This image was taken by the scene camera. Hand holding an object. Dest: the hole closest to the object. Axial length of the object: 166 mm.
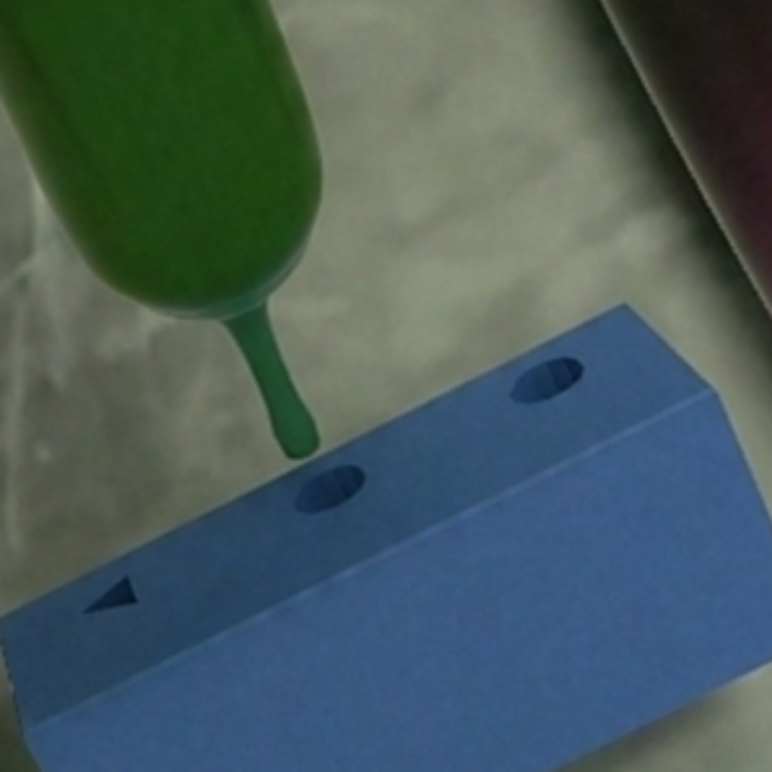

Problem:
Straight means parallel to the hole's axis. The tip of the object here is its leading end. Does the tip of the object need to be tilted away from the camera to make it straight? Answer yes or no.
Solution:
no

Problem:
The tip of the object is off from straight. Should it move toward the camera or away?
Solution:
toward

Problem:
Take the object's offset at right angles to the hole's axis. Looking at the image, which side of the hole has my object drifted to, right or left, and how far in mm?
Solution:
Left, 0.7 mm

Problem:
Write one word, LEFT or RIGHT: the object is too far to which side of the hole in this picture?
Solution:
LEFT

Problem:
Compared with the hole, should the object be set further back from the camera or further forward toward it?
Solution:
Further forward

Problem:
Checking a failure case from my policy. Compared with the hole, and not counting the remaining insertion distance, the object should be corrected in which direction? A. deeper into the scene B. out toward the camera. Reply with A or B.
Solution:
B

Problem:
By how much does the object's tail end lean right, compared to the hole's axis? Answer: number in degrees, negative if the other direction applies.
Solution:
2

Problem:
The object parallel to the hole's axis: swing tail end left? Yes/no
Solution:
Yes
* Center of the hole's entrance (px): (330, 489)
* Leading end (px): (302, 447)
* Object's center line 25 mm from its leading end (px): (227, 278)
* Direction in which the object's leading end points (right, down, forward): [0.37, 0.71, 0.60]
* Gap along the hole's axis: 3.7 mm
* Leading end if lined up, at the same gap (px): (316, 461)
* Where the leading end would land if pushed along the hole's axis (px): (315, 474)
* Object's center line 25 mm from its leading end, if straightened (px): (207, 255)
